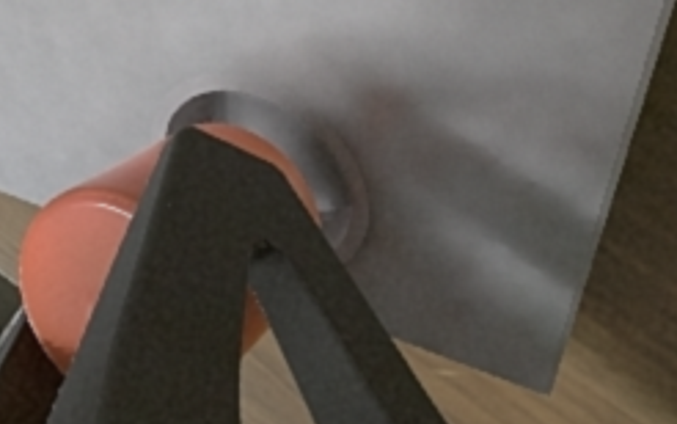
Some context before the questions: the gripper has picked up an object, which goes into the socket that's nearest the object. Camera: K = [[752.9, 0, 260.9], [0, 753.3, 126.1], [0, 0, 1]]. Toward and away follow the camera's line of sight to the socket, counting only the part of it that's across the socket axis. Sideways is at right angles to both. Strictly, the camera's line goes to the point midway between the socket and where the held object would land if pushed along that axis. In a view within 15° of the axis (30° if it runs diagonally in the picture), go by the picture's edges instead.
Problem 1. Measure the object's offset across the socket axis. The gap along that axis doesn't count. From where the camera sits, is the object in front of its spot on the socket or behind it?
in front
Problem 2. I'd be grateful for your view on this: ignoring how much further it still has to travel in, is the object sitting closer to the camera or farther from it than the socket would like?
closer
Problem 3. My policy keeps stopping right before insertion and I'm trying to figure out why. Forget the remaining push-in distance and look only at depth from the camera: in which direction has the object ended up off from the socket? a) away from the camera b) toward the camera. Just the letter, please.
b
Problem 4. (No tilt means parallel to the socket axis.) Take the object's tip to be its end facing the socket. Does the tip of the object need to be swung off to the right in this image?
No.
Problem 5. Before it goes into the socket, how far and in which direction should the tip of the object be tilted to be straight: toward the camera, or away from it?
15° toward the camera
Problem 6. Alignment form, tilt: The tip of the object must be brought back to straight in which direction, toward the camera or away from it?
The tip must be brought back 15° toward the camera.
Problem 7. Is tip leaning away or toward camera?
away
